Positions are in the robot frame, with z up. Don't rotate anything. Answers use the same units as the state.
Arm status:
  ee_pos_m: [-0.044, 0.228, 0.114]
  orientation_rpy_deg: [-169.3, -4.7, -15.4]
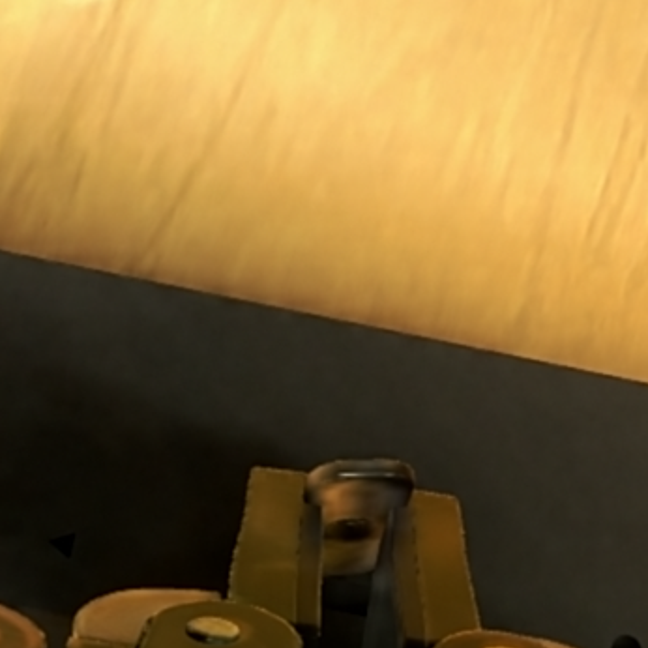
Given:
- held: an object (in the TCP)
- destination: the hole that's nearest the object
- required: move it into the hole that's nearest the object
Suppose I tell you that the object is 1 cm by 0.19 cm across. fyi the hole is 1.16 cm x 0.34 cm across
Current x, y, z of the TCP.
[-0.044, 0.228, 0.114]

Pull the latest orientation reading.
[-169.3, -4.7, -15.4]
